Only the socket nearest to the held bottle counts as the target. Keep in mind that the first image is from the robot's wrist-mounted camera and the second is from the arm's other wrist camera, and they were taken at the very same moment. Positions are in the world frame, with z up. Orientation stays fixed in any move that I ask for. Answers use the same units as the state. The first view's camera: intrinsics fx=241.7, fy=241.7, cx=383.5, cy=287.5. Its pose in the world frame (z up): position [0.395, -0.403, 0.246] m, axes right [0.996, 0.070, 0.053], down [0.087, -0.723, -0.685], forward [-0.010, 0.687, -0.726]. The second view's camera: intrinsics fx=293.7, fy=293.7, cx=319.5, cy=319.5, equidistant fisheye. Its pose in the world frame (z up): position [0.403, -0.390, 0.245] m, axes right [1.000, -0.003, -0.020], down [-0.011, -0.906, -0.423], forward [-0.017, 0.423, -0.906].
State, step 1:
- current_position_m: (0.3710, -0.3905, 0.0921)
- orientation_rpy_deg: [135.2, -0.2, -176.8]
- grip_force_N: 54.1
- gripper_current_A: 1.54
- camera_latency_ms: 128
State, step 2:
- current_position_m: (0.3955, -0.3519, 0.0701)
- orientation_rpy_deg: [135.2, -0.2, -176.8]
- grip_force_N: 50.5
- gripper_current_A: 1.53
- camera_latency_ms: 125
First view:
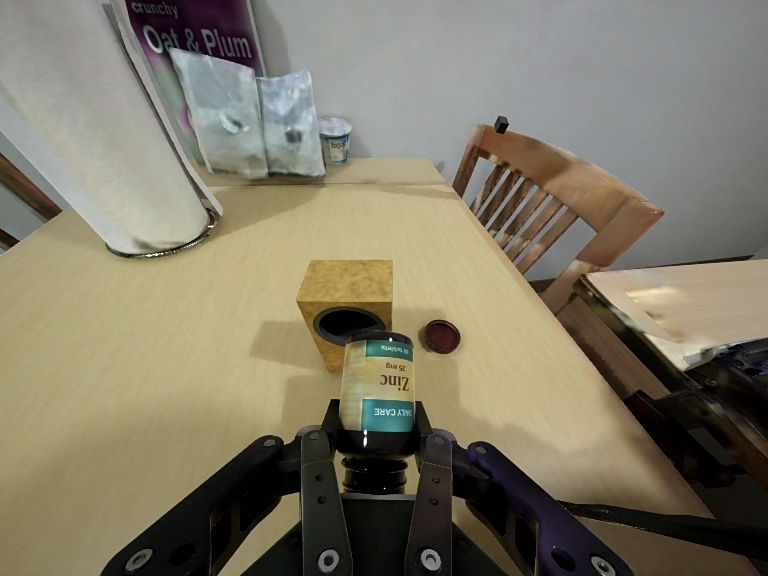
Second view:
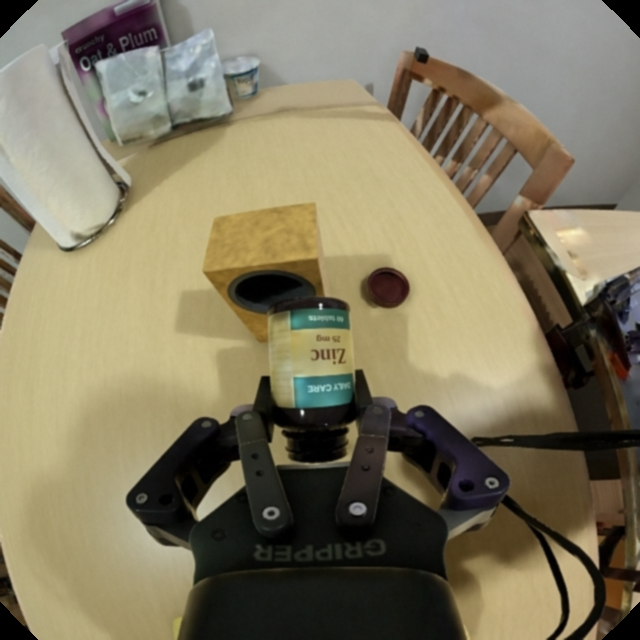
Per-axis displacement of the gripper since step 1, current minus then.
(0.0245, 0.0386, -0.0220)
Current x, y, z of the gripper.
(0.3955, -0.3519, 0.0701)
